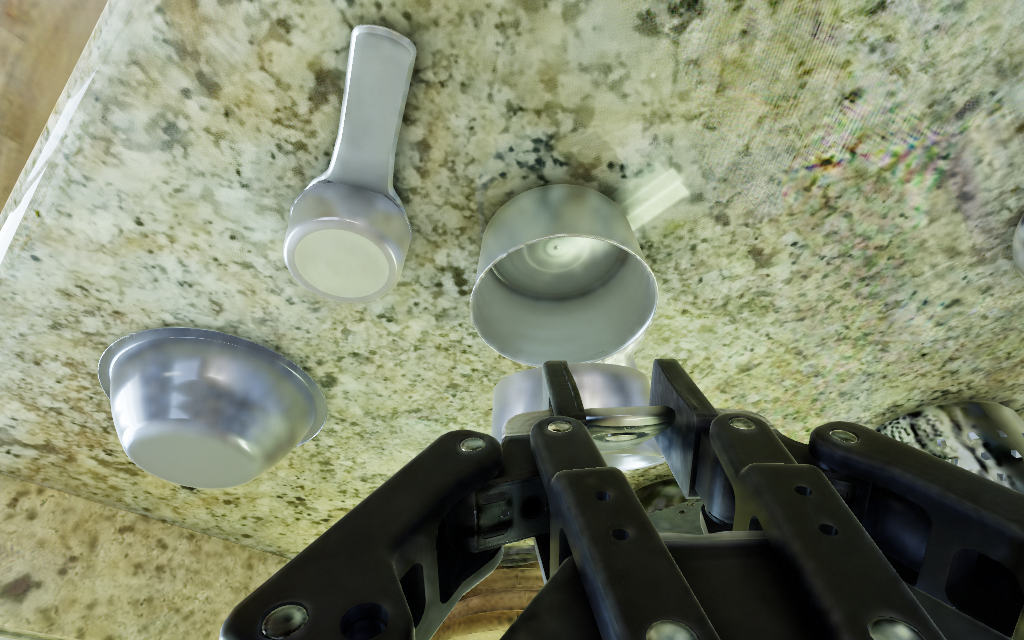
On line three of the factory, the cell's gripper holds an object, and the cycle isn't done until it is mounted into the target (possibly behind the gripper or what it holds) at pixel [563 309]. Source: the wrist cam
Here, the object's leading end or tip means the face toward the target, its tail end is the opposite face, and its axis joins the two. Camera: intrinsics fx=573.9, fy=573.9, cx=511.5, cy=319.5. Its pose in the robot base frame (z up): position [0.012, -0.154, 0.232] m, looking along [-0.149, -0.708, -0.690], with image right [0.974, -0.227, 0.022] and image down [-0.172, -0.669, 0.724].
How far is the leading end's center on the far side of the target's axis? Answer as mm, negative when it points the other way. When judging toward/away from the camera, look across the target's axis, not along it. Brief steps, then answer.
Leading end at [570, 383], target at [563, 309]
Gap along the axis ≈ 35.5 mm
Pushed straight in, it lands at [563, 323]
Its miss has a component of 13.3 px to the far side
Scale that way ≈ 1.48 px/mm
Offset = 13.3 / 1.48 = 9.0 mm
Answer: 9.0
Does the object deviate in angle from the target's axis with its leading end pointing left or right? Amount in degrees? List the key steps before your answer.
Leading end at [570, 383]
10 mm back along its center line: [571, 406]
If it were straight, that would be at [572, 402]
The difference has a component of 0.9 px left
At about 2.39 px/mm, that's 0.9 / 2.39 = 0.4 mm
Its tail end leans asin(0.4 / 10) = 2° that way, so its leading end points right
Answer: 2 deg right
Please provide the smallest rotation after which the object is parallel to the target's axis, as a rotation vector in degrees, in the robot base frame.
[-23, 4, 0]
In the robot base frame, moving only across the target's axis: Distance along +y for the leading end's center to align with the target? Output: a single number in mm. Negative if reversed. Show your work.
Move right ≈ 1.0 mm, along [1.00, -0.08, 0.00]
Move to the far side ≈ -9.0 mm, along [-0.08, -1.00, 0.00]
y: 1.0 × -0.08 + -9.0 × -1.0 = 8.9 mm
Answer: 8.9
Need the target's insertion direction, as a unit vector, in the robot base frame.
[0.00, 0.00, -1.00]
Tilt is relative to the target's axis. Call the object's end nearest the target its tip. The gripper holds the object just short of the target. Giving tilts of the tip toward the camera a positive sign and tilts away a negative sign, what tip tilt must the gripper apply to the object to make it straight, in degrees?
-23°
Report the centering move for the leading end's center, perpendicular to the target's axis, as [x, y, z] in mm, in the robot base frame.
[1.8, 8.9, 0.0]
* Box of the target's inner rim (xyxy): [473, 238, 655, 366]
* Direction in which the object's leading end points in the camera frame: [-0.04, -0.93, 0.35]
